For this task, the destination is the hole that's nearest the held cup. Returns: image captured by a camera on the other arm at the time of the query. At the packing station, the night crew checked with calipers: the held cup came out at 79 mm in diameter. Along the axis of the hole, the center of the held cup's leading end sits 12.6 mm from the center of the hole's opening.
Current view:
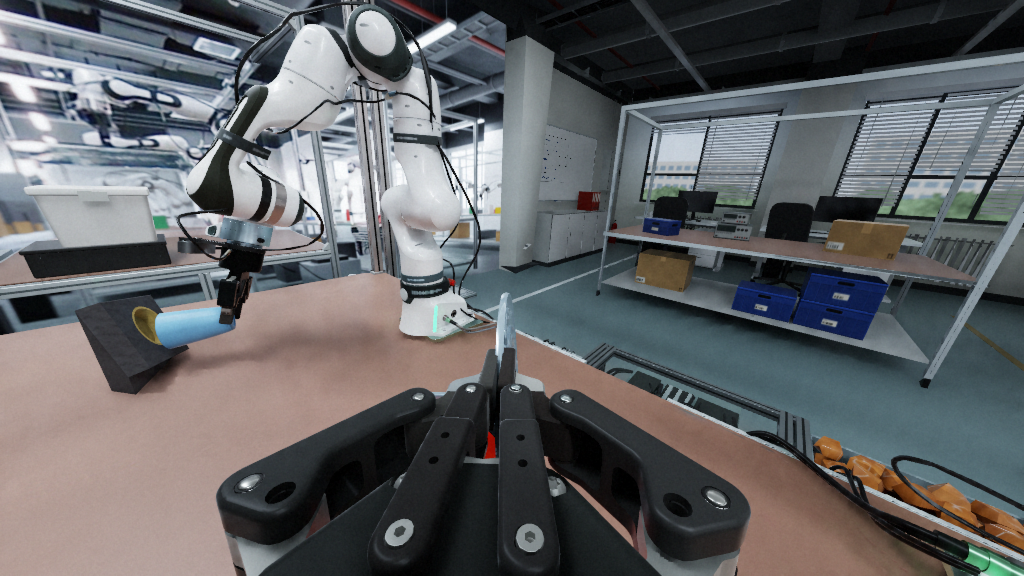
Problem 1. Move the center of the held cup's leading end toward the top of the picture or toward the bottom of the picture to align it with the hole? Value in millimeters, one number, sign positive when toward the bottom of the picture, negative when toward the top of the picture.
-20

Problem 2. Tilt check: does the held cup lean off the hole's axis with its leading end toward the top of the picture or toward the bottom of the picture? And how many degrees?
14° up

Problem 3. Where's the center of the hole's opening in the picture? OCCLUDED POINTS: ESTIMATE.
(152, 325)

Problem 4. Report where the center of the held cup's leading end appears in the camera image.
(165, 331)

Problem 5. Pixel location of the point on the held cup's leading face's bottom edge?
(172, 348)

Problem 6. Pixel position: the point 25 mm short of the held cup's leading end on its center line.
(181, 328)

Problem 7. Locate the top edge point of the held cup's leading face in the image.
(159, 313)

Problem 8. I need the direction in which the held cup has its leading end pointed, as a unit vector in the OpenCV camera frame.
[-0.85, 0.21, -0.48]

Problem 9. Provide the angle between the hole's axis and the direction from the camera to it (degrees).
65

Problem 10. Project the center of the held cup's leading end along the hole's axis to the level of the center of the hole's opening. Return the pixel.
(158, 333)
